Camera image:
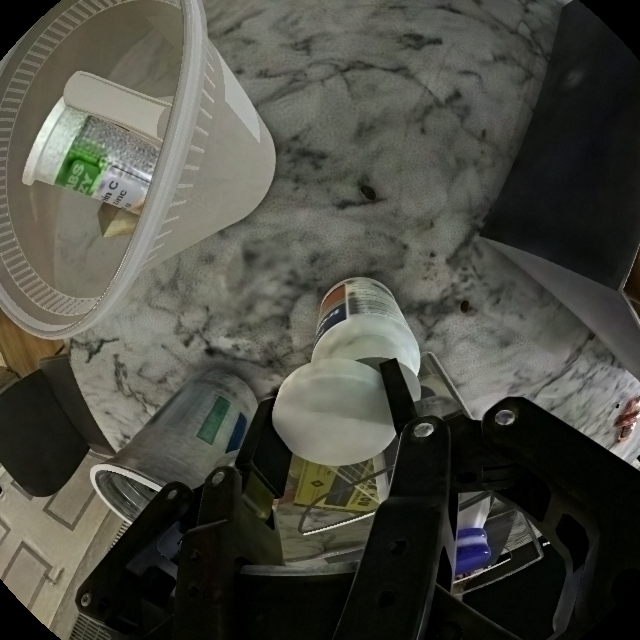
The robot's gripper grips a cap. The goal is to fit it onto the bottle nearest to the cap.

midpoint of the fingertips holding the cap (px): (334, 397)
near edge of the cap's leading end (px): (330, 357)
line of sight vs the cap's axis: 40 deg
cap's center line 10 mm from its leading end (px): (335, 426)
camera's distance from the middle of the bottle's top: 11.5 cm
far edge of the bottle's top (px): (371, 435)

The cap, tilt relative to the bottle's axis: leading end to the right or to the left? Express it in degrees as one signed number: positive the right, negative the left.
0
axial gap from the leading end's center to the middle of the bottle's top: 3.0 mm

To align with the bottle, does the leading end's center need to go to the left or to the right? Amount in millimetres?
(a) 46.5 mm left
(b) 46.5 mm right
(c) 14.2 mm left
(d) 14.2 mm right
d

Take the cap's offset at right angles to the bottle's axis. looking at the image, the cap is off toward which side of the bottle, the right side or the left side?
the left side
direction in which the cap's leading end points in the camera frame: [0.07, -0.38, 0.92]

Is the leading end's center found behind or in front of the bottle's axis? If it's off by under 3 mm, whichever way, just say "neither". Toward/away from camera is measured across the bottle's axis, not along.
neither
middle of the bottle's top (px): (371, 400)
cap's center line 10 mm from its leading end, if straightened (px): (335, 426)
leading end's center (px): (335, 408)
